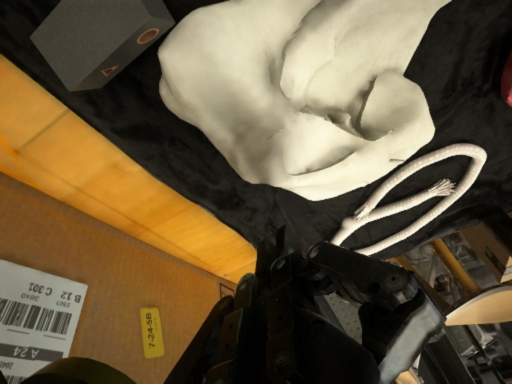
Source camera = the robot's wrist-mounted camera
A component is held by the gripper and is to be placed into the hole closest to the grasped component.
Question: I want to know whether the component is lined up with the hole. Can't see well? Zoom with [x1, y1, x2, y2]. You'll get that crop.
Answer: [90, 0, 370, 280]
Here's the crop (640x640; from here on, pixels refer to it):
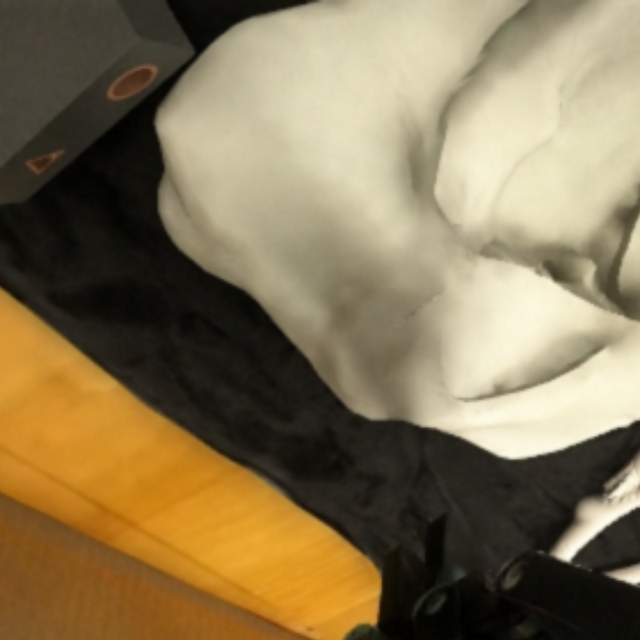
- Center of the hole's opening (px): (132, 82)
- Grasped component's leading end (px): (419, 521)
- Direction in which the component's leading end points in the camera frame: [-0.52, -0.84, 0.16]
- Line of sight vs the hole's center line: 71 deg
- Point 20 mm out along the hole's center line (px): (179, 157)
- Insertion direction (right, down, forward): [-0.51, -0.82, -0.25]
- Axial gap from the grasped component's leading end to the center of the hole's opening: 140.0 mm
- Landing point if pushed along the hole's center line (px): (143, 79)
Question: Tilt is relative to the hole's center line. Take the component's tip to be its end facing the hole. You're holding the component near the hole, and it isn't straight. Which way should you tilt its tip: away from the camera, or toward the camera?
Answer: toward
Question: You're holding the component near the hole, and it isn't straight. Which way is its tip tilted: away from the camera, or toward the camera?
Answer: away
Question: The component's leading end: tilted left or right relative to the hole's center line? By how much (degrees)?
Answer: Right, 1 deg
